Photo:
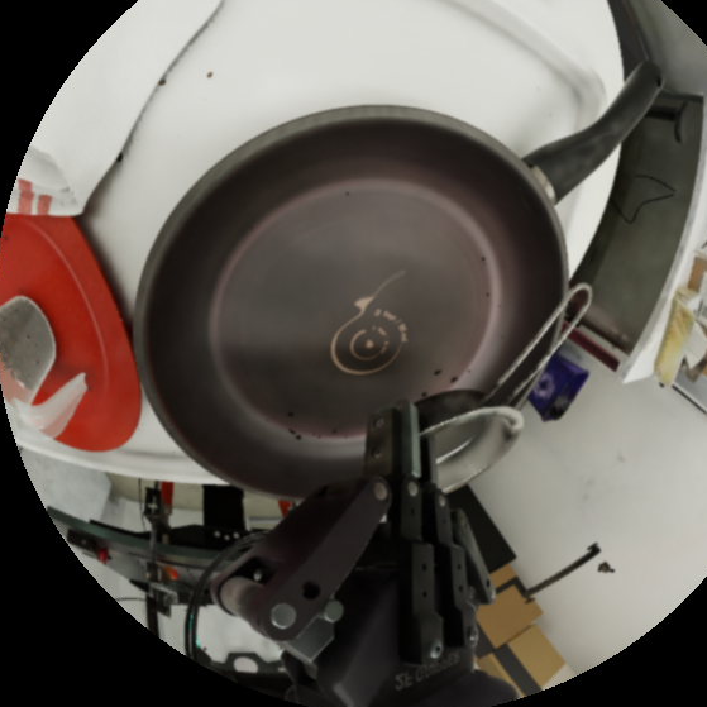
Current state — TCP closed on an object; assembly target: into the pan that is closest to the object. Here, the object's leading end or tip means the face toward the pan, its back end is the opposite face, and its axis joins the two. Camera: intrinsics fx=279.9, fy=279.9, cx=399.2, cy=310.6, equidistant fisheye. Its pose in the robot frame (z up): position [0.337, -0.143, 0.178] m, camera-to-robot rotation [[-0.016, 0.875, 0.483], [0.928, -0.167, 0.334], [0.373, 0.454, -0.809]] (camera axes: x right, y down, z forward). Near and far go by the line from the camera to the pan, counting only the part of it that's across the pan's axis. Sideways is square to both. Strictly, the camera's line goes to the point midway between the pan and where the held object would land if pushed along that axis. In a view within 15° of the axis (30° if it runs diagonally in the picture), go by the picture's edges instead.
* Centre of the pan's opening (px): [397, 389]
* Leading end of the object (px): [431, 433]
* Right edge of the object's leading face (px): [488, 402]
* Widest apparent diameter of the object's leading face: 131 px
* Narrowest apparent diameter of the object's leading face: 63 px
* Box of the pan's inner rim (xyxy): [144, 120, 564, 501]
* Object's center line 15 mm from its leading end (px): [441, 452]
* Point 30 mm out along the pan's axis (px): [417, 424]
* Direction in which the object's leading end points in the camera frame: [-0.31, -0.50, 0.81]
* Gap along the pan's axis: 27.7 mm
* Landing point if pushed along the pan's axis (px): [413, 404]
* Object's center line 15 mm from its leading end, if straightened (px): [443, 451]
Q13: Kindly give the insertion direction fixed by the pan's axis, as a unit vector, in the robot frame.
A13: [0.00, 0.00, -1.00]
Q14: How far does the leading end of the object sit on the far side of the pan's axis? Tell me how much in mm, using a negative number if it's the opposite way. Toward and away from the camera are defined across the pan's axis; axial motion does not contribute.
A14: 22.2
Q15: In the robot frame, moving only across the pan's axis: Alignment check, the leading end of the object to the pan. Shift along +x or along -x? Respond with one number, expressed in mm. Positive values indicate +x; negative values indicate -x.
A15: -18.9
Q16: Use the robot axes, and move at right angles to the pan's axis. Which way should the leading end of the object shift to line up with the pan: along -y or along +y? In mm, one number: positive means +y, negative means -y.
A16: -12.4
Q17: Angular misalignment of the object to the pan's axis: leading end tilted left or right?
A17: Right
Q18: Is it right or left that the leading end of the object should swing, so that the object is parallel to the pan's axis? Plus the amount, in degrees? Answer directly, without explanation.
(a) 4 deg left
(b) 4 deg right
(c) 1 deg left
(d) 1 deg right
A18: a
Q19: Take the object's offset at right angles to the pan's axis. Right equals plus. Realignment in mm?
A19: -4.6 mm
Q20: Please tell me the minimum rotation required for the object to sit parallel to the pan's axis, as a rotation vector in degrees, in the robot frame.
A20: [-4, -2, 0]
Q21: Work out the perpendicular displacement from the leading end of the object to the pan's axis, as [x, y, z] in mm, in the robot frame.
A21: [-18.9, -12.4, 0.0]
